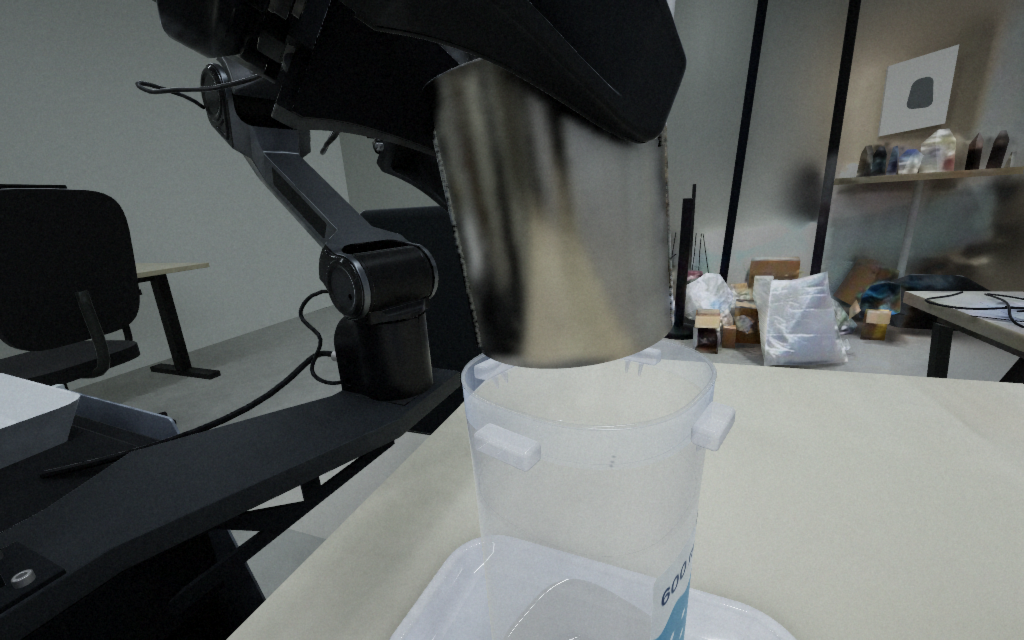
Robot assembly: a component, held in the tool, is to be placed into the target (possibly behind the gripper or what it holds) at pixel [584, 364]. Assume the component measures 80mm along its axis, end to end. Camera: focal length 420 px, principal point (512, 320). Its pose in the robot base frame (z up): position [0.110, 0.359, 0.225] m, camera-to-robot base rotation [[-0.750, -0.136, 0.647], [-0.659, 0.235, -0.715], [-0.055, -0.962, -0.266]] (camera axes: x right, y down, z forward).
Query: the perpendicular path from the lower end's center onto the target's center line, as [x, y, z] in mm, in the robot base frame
[-10.8, 8.4, 0.0]
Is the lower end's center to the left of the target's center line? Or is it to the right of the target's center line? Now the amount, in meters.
0.0045 m left
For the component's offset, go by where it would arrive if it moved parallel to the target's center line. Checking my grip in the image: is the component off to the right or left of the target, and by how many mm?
Left, 4.5 mm
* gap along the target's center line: 0.0109 m
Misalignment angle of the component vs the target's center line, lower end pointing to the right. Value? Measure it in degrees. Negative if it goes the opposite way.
6
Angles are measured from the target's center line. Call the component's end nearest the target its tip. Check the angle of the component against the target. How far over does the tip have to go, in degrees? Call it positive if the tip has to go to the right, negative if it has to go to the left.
-6°
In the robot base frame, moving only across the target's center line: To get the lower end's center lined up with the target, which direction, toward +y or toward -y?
+y
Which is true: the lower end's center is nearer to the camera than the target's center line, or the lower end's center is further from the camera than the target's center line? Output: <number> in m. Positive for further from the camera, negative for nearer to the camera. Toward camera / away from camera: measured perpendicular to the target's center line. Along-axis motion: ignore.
0.0129
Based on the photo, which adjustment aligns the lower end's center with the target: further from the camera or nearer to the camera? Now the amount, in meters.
0.0129 m nearer
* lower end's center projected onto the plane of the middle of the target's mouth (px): (571, 351)
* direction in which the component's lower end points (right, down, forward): [0.17, 0.93, 0.34]
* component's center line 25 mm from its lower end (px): (562, 254)
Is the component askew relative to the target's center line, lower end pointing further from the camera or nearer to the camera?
further
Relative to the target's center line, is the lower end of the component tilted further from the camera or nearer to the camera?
further
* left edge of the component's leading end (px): (478, 332)
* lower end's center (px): (570, 322)
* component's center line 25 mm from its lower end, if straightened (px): (569, 252)
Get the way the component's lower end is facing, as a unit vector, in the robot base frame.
[-0.03, -0.14, -0.99]
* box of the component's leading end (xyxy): [476, 291, 674, 368]
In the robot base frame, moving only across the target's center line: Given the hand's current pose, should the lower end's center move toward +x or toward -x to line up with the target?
-x
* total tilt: 8°
